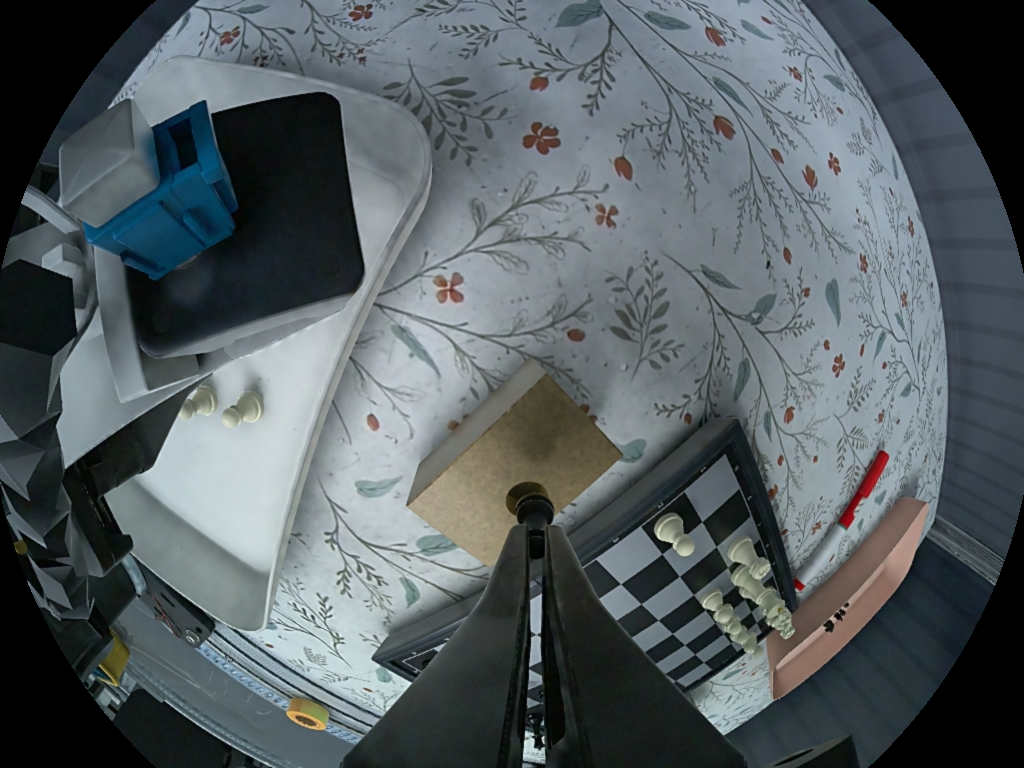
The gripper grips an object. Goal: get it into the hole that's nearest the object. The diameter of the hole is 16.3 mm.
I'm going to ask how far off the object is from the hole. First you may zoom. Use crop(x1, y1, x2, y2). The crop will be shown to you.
crop(450, 410, 620, 580)
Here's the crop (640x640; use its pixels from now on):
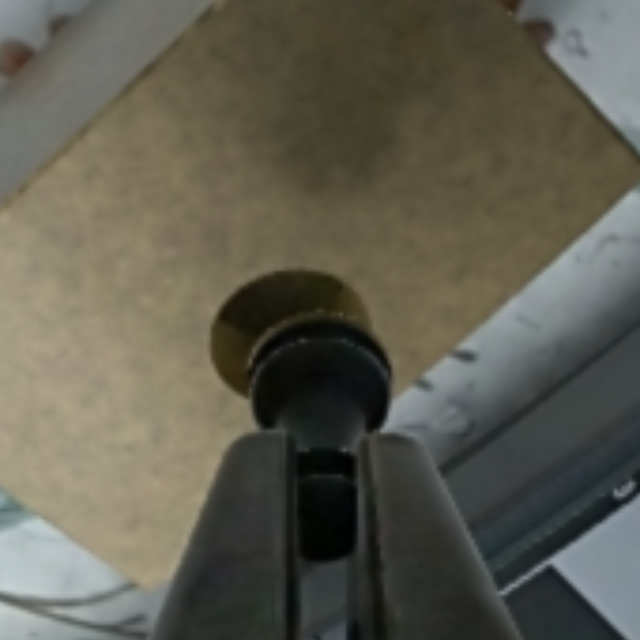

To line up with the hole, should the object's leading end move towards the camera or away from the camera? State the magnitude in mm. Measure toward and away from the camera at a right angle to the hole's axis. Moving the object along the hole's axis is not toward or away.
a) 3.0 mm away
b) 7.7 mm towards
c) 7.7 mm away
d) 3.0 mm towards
c

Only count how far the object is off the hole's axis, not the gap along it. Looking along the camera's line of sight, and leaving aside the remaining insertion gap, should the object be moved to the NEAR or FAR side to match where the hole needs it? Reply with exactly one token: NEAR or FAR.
FAR

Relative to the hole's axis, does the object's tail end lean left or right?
Left

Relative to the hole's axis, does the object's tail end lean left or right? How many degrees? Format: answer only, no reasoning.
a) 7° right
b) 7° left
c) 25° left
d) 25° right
b

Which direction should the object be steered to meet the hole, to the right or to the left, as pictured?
It should be steered to the left.

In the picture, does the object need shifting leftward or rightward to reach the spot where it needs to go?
It needs shifting leftward.

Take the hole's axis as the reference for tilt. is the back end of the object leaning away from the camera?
no

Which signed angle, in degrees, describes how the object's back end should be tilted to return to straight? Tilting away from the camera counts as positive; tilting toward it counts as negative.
+3°

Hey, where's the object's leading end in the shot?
[319, 370]

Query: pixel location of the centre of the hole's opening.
[291, 340]

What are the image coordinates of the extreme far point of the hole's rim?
[308, 403]

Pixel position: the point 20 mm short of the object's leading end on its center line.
[323, 514]

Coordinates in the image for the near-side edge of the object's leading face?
[304, 310]

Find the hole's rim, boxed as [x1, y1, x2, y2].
[209, 269, 372, 406]

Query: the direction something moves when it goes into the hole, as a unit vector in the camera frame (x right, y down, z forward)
[-0.10, -0.23, 0.97]

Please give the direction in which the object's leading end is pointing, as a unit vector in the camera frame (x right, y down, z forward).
[0.04, -0.22, 0.98]

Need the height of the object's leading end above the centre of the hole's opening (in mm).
17.9 mm

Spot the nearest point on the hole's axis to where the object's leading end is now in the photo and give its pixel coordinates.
[318, 444]
